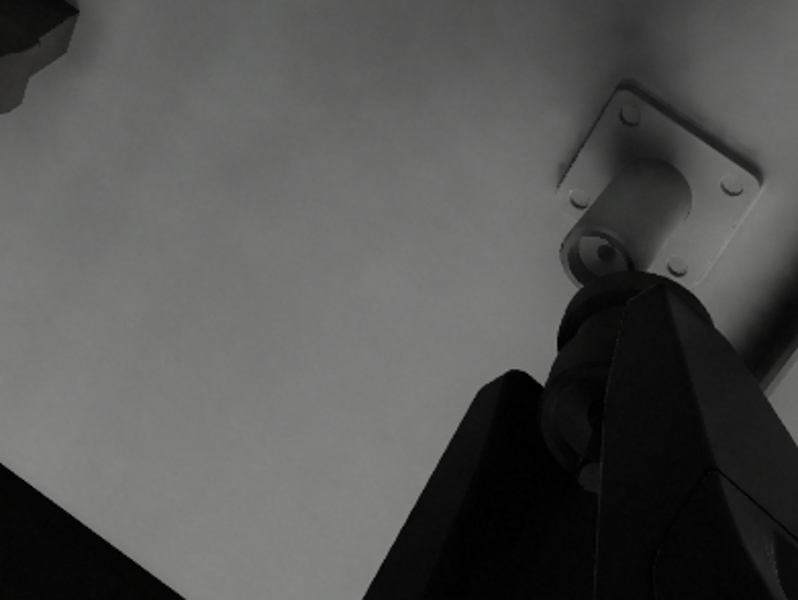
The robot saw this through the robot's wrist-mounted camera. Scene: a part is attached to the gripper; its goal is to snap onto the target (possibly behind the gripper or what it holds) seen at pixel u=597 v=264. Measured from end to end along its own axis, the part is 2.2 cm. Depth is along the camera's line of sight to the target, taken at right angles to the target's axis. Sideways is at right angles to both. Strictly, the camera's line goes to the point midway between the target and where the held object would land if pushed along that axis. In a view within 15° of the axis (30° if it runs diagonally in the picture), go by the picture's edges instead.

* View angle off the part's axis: 34 degrees
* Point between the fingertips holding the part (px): (609, 369)
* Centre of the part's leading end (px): (640, 335)
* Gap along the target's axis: 5 mm
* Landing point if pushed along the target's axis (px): (660, 306)
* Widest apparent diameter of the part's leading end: 158 px
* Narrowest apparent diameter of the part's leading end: 131 px

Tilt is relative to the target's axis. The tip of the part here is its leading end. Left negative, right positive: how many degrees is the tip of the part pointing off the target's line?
-10°
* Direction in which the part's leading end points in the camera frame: [0.19, -0.43, 0.88]
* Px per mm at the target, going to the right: 10.4

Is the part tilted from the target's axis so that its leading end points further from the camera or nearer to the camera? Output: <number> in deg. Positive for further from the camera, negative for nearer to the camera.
8

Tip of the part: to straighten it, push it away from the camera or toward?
Toward
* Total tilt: 12 degrees
